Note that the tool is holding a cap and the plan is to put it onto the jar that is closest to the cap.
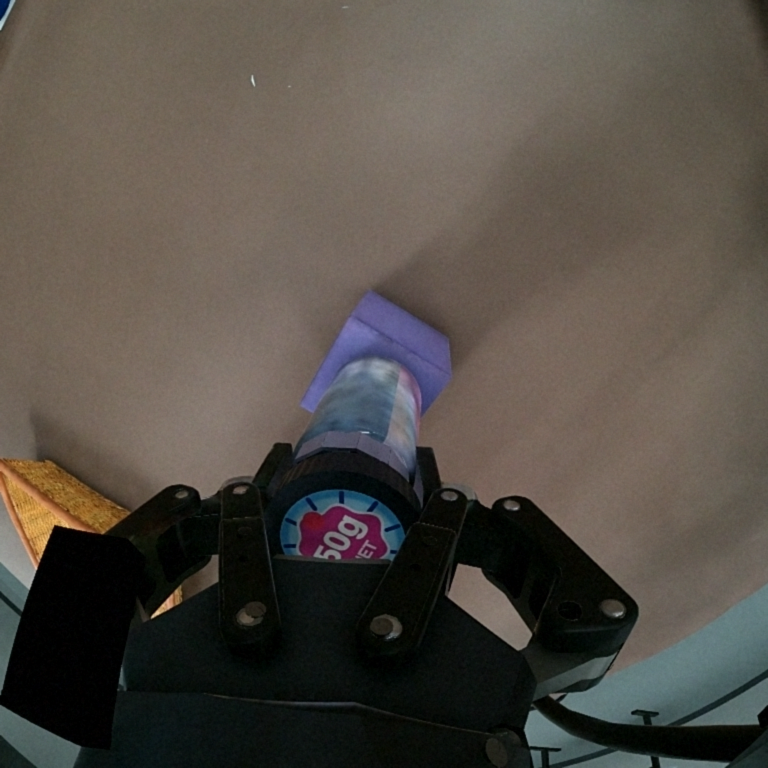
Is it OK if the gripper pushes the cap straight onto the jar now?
Not yet. Tilt the cap's back end 3° to the left and 14° further from the camera, pivoting on its leading end. Shift the cap 2.3 mm to the left. Then push it straight on.
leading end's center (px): (345, 520)
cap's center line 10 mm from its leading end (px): (342, 537)
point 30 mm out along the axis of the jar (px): (326, 561)
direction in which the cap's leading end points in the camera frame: [0.01, -0.23, 0.97]
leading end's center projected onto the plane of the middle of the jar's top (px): (351, 499)
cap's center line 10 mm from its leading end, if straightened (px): (339, 542)
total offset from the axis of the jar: 2.3 mm
